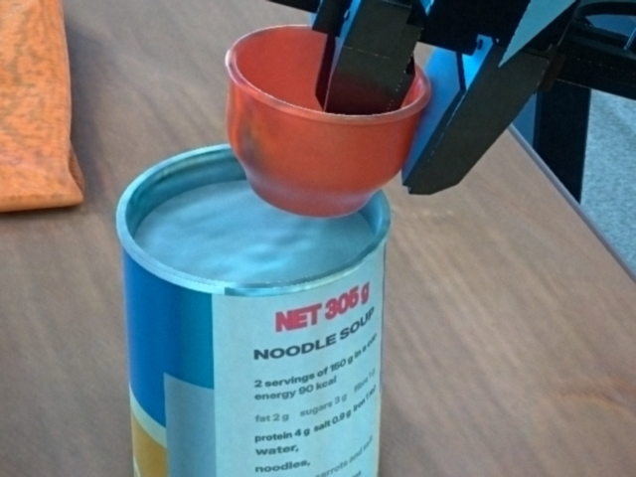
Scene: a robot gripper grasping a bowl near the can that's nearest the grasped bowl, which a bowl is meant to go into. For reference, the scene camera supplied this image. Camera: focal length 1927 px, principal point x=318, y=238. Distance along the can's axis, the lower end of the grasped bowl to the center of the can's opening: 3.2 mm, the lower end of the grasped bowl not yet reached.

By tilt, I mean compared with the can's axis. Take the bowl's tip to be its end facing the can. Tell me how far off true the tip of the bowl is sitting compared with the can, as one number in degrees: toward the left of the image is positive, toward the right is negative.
9°

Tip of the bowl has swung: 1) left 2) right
1

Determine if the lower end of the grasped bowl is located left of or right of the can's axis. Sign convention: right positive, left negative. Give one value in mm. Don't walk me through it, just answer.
12.6

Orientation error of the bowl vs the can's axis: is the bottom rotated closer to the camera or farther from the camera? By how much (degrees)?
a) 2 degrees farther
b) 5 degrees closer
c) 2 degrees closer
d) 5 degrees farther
c

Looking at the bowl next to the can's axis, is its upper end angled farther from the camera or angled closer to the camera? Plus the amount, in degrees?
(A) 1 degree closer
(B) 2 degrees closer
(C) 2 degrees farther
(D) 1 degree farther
C

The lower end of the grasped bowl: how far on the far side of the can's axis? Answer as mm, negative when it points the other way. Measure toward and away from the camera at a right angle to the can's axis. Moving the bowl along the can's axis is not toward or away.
3.2

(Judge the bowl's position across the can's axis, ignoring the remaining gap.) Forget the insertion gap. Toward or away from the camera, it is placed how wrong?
Too far away from the camera

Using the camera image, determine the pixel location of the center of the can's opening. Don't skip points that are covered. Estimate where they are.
x=253, y=210

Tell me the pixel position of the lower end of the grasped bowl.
x=307, y=191

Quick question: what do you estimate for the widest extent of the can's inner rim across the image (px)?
254 px

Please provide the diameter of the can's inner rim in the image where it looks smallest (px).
136 px

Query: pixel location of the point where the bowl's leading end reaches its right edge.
x=367, y=198

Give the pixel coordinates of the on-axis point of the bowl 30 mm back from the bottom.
x=328, y=76

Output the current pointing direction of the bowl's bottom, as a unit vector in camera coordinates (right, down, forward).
[-0.16, 0.85, 0.50]

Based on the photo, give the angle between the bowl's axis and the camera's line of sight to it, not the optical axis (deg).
61 degrees

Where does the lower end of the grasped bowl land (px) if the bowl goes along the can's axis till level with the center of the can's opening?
x=307, y=202

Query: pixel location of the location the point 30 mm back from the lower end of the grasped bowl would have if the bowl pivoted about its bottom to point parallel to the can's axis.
x=308, y=77
